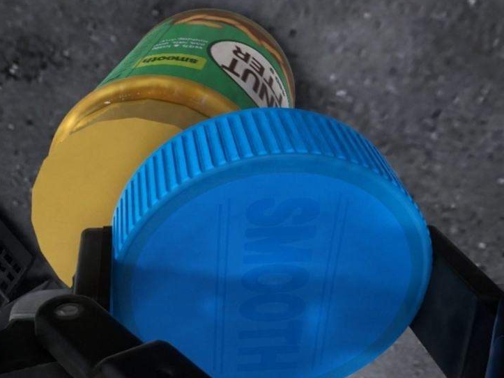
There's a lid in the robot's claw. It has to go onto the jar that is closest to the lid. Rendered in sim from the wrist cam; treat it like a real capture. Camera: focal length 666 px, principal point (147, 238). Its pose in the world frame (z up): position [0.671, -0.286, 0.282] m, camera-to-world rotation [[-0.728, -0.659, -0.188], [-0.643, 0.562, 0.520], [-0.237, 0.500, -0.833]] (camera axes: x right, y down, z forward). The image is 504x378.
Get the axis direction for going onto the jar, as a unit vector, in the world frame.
[0.00, 0.00, -1.00]
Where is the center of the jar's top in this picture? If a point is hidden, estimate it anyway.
(141, 229)
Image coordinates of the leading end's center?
(254, 240)
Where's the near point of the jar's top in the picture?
(173, 124)
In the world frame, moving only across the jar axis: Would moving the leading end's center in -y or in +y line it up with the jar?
+y
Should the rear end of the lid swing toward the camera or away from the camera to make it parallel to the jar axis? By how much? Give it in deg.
Toward, 1 degree
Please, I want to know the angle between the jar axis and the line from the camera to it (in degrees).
33 degrees
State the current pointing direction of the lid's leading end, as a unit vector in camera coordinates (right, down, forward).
[-0.03, -0.58, 0.81]
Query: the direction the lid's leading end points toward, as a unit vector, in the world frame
[0.25, 0.12, -0.96]
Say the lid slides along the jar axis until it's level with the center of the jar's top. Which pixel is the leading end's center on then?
(260, 213)
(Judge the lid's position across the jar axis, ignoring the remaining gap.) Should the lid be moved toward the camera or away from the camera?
away from the camera
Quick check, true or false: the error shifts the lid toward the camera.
True
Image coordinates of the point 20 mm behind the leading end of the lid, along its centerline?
(269, 292)
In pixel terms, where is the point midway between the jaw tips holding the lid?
(250, 246)
